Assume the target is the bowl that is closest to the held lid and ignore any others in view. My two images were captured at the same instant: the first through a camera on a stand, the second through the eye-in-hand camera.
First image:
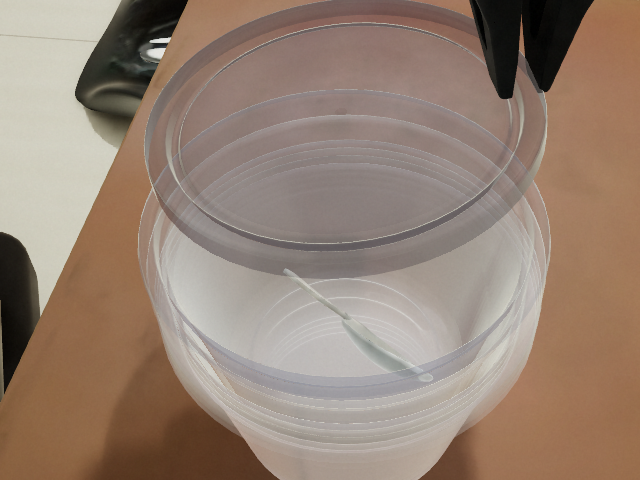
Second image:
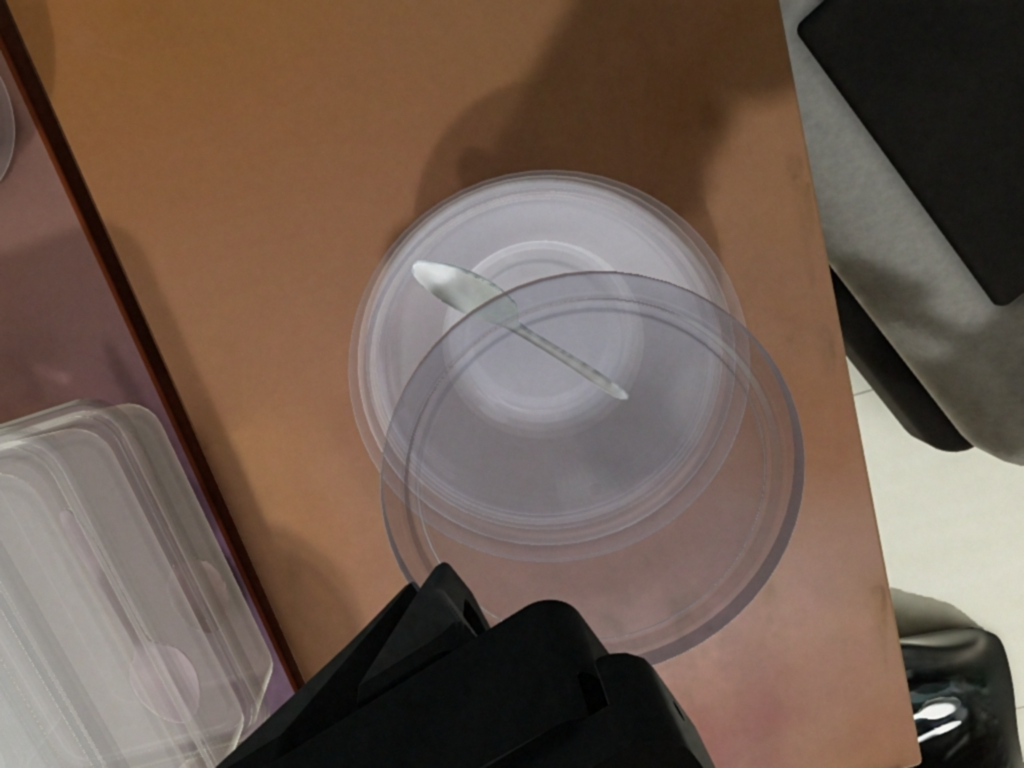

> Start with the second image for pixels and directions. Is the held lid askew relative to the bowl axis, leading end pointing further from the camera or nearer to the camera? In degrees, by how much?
further, 1 degree
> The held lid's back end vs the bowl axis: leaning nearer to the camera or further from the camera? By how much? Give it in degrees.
nearer, 1 degree
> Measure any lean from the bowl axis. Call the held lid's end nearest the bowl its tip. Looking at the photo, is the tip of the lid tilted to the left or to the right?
To the left.
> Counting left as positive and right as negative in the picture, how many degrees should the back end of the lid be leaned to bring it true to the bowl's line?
5°
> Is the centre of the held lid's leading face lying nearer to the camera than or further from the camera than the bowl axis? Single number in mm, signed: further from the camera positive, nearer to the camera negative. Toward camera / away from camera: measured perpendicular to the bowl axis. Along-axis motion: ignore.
30
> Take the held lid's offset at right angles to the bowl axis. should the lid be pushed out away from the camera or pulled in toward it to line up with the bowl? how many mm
pulled in toward the camera, 30 mm
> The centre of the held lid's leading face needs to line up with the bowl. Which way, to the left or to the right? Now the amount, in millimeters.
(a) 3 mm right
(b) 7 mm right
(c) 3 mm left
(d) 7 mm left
d
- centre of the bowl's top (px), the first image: [342, 215]
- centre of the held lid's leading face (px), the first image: [343, 127]
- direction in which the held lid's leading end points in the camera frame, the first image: [0.12, 0.67, 0.73]
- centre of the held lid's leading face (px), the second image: [591, 481]
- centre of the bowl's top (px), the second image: [547, 383]
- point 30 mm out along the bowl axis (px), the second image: [550, 413]
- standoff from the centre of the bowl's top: 7 mm
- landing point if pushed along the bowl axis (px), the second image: [589, 472]
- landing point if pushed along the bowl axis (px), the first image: [343, 143]
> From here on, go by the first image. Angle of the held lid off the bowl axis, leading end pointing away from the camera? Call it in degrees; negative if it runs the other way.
0
